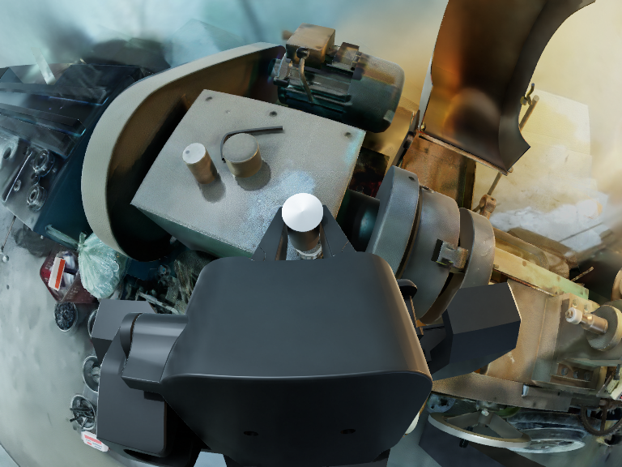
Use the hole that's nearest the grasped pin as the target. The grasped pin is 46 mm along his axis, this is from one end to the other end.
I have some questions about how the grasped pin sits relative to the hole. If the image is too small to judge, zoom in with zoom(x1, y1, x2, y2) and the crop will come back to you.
zoom(260, 220, 370, 330)
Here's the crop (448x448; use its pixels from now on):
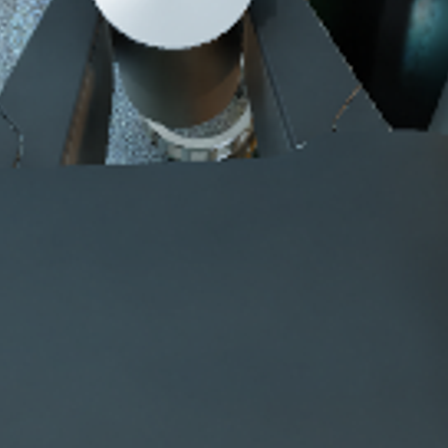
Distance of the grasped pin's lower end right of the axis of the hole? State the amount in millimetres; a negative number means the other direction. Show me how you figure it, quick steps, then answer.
Leading end at (180, 70), hole at (198, 89)
Gap along the axis ≈ 39.6 mm
Pushed straight in, it lands at (179, 130)
Its miss has a component of 17.2 px left
Scale that way ≈ 5.08 px/mm
Offset = 17.2 / 5.08 = 3.4 mm
Final answer: -3.4
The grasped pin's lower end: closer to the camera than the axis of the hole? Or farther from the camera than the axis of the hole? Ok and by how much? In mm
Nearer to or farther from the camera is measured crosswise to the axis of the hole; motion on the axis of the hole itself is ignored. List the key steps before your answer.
Leading end at (180, 70), hole at (198, 89)
Gap along the axis ≈ 39.6 mm
Pushed straight in, it lands at (179, 130)
Its miss has a component of 41.7 px closer to the camera
Scale that way ≈ 4.89 px/mm
Offset = 41.7 / 4.89 = 8.5 mm
Final answer: 8.5 mm closer
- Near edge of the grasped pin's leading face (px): (178, 129)
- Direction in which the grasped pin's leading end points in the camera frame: [0.00, 0.30, 0.95]
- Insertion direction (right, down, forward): [-0.02, 0.31, 0.95]
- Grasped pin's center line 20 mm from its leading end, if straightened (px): (180, 30)
